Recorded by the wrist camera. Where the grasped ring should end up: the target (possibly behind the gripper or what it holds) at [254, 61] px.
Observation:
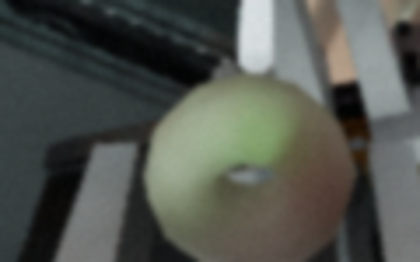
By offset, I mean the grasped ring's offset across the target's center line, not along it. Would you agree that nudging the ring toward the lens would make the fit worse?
No

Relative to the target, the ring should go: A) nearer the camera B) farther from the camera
A

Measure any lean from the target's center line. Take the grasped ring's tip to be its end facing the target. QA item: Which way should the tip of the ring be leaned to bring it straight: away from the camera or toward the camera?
The tip should be leaned 4° toward the camera.
